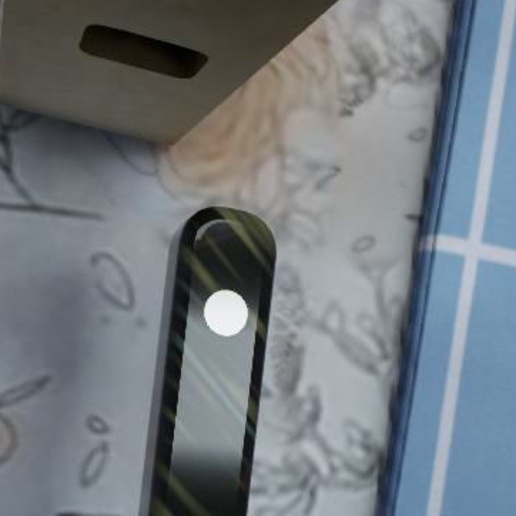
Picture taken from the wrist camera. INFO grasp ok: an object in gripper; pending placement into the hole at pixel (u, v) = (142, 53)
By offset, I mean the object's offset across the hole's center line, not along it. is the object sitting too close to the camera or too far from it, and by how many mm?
too far from the camera, 2.0 mm
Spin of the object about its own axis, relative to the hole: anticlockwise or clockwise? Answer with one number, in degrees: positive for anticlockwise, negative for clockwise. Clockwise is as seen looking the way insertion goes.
-1
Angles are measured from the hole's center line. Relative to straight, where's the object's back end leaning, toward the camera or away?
It's leaning toward the camera.
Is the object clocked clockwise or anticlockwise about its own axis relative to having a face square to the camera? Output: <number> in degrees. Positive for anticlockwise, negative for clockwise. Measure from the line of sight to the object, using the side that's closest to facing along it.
-18
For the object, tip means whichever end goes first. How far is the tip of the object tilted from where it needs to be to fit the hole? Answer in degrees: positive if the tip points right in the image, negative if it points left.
-3°
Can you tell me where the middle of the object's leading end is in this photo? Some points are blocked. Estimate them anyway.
(226, 213)
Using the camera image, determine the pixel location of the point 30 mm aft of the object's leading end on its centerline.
(199, 454)
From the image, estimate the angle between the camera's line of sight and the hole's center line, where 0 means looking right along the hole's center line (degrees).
71°
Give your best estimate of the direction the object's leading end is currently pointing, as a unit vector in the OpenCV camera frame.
[0.11, -0.99, 0.09]
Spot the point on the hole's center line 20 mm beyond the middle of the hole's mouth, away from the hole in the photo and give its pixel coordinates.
(115, 216)
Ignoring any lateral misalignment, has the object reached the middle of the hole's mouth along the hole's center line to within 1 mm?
No
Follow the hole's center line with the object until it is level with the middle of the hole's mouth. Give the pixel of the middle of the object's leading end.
(248, 79)
